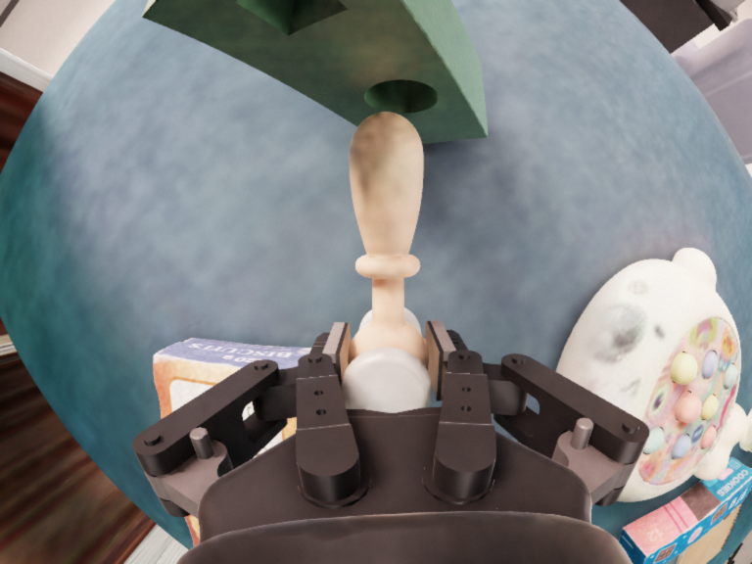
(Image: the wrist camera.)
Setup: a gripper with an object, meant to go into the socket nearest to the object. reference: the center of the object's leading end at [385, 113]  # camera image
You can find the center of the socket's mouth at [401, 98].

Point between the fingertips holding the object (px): [388, 345]
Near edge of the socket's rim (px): [402, 79]
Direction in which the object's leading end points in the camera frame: [-0.01, -0.98, -0.19]
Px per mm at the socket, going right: 2.3
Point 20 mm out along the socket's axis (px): [401, 138]
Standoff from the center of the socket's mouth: 9.4 mm
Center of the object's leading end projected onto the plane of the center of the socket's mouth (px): [385, 94]

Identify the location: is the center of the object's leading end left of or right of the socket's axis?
Left

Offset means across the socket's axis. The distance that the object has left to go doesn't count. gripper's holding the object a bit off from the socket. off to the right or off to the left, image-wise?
to the left

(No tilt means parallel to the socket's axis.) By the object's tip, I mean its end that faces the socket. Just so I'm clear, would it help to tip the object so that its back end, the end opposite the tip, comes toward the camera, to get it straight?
Yes

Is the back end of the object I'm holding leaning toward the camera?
No.

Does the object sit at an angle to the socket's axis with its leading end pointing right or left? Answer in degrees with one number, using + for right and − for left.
-1

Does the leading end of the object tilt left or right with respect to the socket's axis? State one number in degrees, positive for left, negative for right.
1

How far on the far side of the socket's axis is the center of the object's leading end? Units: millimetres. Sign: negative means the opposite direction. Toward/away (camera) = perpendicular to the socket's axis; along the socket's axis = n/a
-3.1

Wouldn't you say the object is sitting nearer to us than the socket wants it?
Yes
